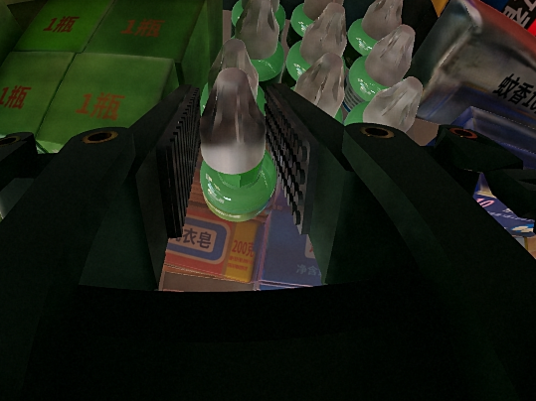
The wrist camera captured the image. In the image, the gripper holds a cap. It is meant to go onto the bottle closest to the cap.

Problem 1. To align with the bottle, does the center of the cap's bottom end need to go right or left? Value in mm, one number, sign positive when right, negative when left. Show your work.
Lower end at (232, 147), bottle at (240, 152)
Gap along the axis ≈ 5.2 mm
Pushed straight on, it lands at (232, 153)
Its miss has a component of 8.0 px left
Scale that way ≈ 2.28 px/mm
Offset = 8.0 / 2.28 = 3.5 mm
Answer: 3.5
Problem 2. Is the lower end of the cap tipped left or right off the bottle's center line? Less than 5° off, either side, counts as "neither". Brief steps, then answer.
Lower end at (232, 147)
30 mm back along its center line: (232, 95)
If it were straight, that would be at (234, 110)
The difference has a component of 3.4 px left
At about 2.92 px/mm, that's 3.4 / 2.92 = 1.2 mm
Its top leans asin(1.2 / 30) = 2° that way, so its lower end points right
Answer: neither
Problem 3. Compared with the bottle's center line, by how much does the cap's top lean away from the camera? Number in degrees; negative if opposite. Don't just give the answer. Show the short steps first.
If it were straight, the cap would be seen about 25° from end-on
It's seen about 38° from end-on
Its top leans 38 - 25 = 13° away from the camera, so its lower end points towards the camera
Answer: 13
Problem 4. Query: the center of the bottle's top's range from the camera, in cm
13.5 cm
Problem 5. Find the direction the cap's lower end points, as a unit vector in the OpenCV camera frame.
[-0.01, 0.60, 0.80]
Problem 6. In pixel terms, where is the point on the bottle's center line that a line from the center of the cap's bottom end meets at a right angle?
(241, 147)
